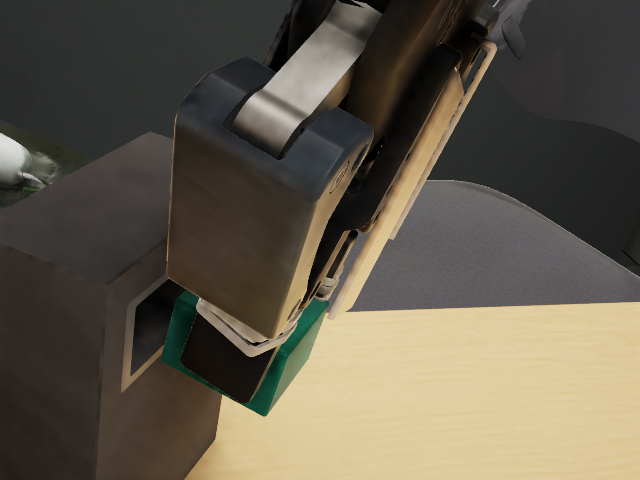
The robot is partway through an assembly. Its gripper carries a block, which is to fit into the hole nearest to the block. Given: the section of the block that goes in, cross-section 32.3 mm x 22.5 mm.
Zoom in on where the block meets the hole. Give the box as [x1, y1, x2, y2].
[90, 170, 340, 420]
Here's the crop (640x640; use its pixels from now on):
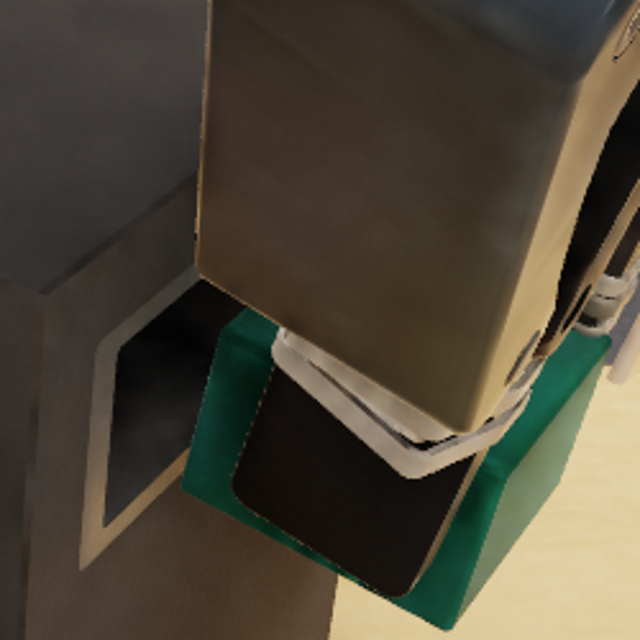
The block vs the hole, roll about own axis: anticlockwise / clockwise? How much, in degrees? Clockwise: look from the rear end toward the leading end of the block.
2 degrees clockwise
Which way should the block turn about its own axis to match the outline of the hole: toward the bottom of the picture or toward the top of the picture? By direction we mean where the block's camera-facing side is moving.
Down
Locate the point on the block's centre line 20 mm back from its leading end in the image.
(426,423)
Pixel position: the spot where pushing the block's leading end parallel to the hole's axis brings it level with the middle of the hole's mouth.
(239,332)
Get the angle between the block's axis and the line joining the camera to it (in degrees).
74
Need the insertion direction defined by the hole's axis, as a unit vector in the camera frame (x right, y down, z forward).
[-0.92, -0.32, 0.24]
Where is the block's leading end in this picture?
(270,344)
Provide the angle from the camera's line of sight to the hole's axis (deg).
68
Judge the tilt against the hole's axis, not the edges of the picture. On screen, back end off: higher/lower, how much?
Lower, 5°
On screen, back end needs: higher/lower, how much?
Higher, 5°
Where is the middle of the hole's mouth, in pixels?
(193,366)
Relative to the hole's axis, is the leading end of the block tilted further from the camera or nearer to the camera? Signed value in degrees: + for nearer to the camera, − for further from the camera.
+4
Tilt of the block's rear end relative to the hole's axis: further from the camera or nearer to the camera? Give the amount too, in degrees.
4 degrees further
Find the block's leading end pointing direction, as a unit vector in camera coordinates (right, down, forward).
[-0.89, -0.42, 0.18]
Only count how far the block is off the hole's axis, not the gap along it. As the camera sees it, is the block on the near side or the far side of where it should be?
the far side
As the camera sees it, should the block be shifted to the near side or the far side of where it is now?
the near side
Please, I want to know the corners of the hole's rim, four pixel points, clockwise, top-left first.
(117,349), (279,212), (258,380), (102,531)
